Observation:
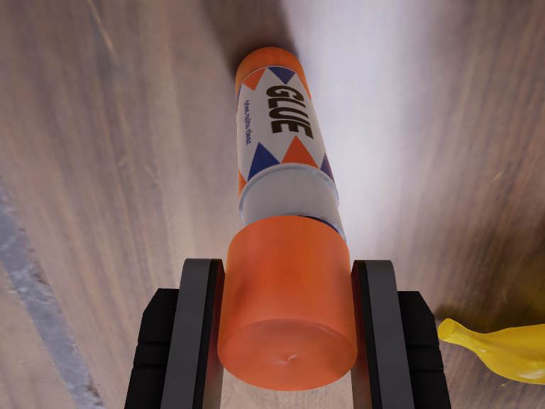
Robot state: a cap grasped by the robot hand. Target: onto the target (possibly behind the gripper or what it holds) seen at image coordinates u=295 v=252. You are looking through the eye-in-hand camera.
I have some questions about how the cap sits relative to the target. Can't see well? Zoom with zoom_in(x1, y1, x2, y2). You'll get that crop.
zoom_in(170, 100, 430, 360)
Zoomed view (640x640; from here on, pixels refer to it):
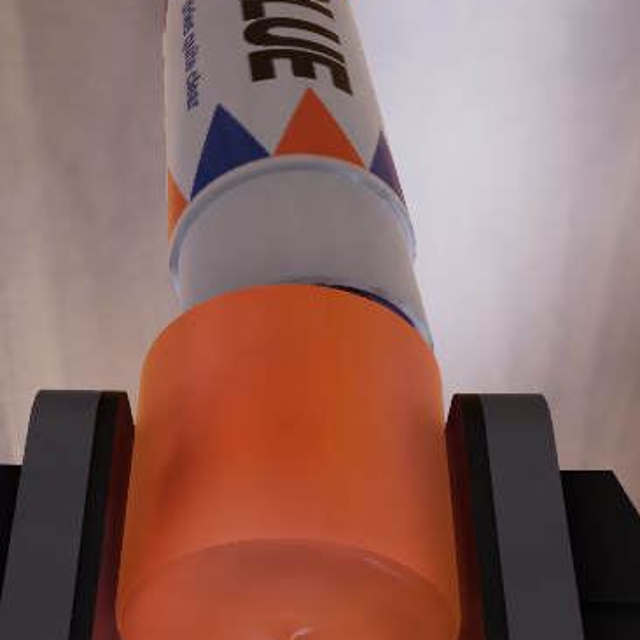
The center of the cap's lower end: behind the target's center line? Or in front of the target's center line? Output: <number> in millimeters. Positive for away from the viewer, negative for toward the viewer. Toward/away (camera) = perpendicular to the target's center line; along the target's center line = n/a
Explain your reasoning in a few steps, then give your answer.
Leading end at [290, 391], target at [309, 374]
Gap along the axis ≈ 7.2 mm
Pushed straight on, it lands at [283, 336]
Its miss has a component of 40.6 px toward the viewer
Scale that way ≈ 7.46 px/mm
Offset = 40.6 / 7.46 = 5.4 mm
Answer: -5.4
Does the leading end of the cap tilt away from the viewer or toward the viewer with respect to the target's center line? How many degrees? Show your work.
If it were straight, the cap would be seen about 46° from end-on
It's seen about 49° from end-on
Its tail end leans 49 - 46 = 3° away from the viewer, so its leading end points toward the viewer
Answer: toward, 3°
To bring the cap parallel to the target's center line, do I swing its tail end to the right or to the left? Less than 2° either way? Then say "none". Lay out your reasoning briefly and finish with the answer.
Leading end at [290, 391]
20 mm back along its center line: [287, 584]
If it were straight, that would be at [314, 574]
The difference has a component of 27.6 px to the left
At about 12.79 px/mm, that's 27.6 / 12.79 = 2.2 mm
Its tail end leans asin(2.2 / 20) = 6° that way, so its leading end points to the right
Answer: right
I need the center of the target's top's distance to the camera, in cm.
12.0 cm
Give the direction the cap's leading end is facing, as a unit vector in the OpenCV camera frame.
[0.03, -0.68, 0.74]
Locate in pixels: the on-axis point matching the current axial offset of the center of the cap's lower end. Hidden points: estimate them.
[317, 428]
